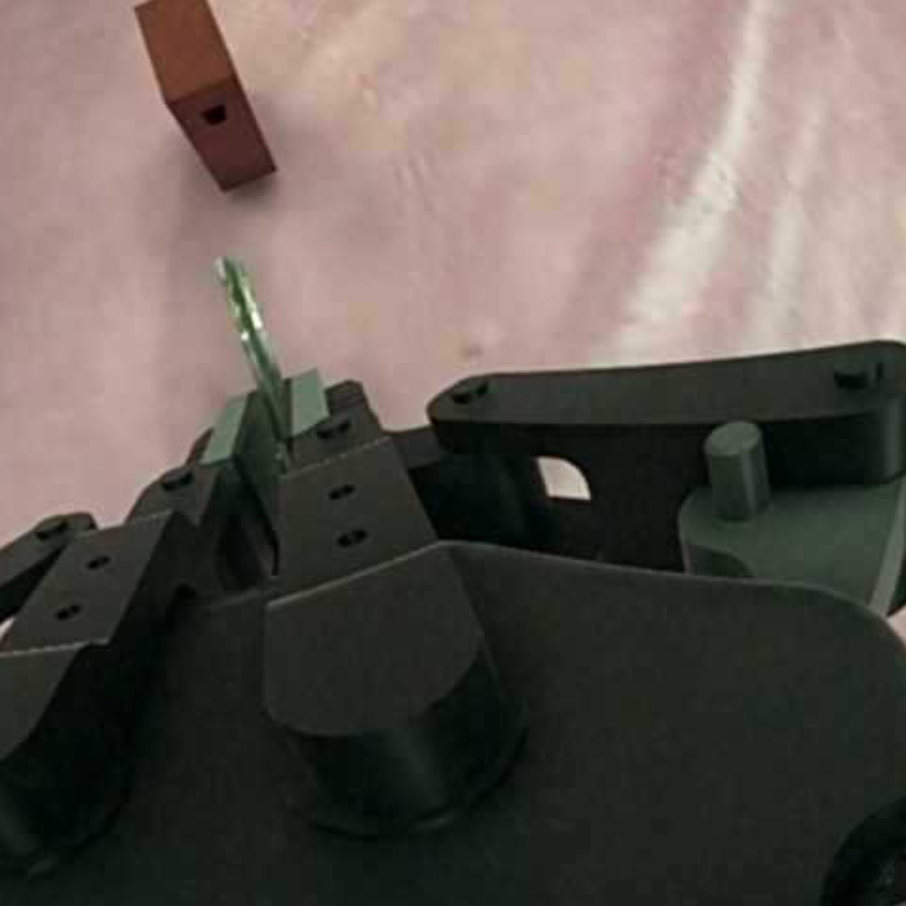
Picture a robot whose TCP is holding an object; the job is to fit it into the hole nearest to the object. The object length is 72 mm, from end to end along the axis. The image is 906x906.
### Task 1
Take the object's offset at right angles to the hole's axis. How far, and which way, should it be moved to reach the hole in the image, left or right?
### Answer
8 mm right
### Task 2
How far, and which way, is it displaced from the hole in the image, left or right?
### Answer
8 mm left
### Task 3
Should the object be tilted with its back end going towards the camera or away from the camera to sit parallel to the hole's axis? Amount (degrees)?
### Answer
5° towards
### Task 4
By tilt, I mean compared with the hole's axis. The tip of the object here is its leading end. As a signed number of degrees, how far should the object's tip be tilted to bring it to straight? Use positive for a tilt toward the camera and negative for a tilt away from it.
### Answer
-5°
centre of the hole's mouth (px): (215, 115)
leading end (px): (227, 256)
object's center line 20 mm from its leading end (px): (259, 347)
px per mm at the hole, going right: 4.5
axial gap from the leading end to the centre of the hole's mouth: 32 mm
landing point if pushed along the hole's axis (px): (184, 132)
